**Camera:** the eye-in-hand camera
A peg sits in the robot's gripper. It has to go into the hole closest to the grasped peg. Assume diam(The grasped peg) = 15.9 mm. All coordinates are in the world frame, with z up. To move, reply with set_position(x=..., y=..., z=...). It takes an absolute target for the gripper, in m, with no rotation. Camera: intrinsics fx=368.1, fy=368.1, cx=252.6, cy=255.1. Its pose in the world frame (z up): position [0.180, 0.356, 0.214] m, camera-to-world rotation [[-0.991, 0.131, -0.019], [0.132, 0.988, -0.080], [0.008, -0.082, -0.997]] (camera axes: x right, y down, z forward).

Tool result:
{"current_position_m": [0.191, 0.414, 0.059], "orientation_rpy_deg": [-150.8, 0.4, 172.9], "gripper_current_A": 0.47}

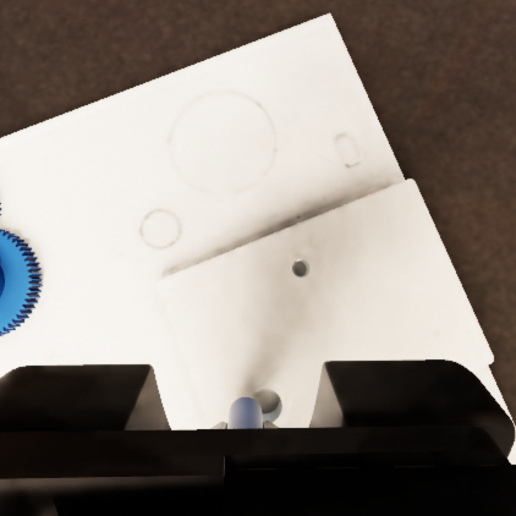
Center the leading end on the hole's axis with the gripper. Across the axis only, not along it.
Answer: set_position(x=0.181, y=0.415, z=0.059)
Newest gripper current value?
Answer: 0.47 A
